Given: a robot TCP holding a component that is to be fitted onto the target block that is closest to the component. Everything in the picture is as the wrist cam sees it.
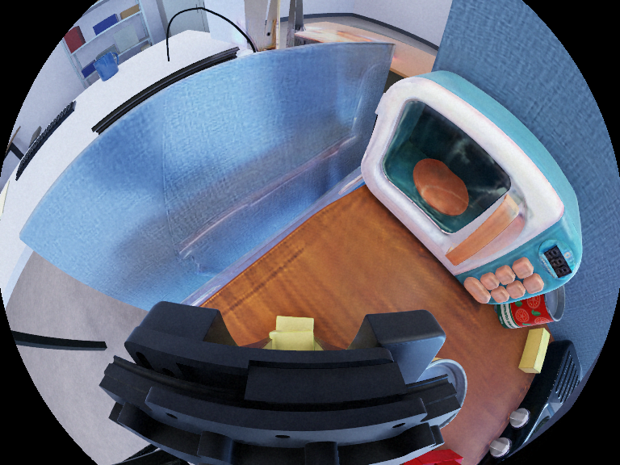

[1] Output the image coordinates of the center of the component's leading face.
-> (293, 348)
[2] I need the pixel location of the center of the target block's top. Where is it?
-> (294, 334)
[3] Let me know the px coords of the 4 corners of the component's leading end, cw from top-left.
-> (273, 330), (310, 328), (313, 365), (276, 367)
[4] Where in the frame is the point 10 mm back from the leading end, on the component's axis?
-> (293, 350)
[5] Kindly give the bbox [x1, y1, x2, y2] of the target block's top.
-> [274, 315, 313, 353]
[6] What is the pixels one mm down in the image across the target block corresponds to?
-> 1.2
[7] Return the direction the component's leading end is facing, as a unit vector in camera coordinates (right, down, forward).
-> [-0.07, 0.39, 0.92]
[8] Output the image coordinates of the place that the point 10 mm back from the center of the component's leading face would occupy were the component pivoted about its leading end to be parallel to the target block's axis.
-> (292, 350)
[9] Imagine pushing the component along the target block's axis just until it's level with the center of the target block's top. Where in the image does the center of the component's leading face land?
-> (293, 348)
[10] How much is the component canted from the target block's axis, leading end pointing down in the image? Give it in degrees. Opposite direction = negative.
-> 0
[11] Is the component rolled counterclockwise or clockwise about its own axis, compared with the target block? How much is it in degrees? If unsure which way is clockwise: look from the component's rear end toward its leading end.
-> 7° counterclockwise
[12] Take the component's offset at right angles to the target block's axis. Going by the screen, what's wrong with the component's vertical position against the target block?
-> It's low
